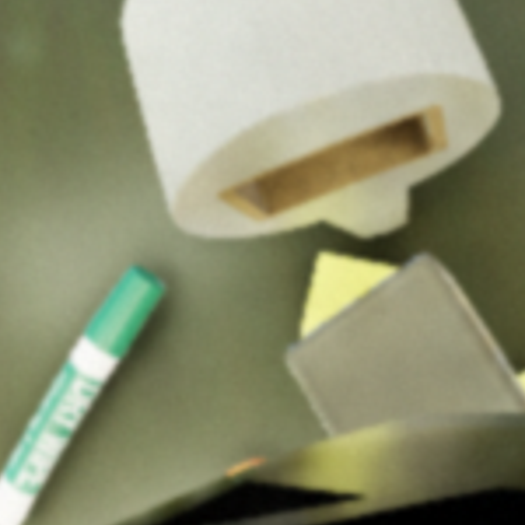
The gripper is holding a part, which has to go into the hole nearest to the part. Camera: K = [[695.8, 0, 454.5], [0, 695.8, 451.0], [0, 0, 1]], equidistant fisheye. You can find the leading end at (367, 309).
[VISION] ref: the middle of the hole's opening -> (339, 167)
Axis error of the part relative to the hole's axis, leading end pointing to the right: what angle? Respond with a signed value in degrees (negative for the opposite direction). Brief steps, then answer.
Leading end at (367, 309)
30 mm back along its center line: (425, 401)
If it were straight, that would be at (405, 413)
The difference has a component of 22.9 px to the right
At about 3.77 px/mm, that's 22.9 / 3.77 = 6.1 mm
Its tail end leans asin(6.1 / 30) = 12° that way, so its leading end points to the left
Answer: -12
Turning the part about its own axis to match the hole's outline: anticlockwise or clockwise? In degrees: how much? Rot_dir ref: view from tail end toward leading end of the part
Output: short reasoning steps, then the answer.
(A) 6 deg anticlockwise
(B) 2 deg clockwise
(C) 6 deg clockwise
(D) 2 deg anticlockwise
Across its leading end, its midline runs from (301, 356) to (437, 260)
Matched to the hole, that would run from (298, 355) to (438, 263)
So it's rolled about 6° anticlockwise
Answer: C
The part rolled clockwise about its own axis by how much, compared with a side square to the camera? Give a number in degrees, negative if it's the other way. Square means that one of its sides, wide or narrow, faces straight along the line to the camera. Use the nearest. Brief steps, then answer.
Across its leading end, its midline runs from (301, 356) to (437, 260)
Square to the camera, that would run from (296, 354) to (439, 265)
So it's rolled about 10° anticlockwise
Answer: -10
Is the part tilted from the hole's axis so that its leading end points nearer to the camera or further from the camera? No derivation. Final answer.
further
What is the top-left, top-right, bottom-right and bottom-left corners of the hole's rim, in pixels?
(231, 190), (426, 111), (434, 150), (268, 216)
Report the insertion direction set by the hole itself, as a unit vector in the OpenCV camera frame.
[-0.34, -0.94, -0.10]
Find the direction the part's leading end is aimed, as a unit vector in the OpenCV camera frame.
[-0.53, -0.85, 0.06]
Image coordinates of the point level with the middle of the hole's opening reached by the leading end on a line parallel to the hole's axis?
(329, 201)
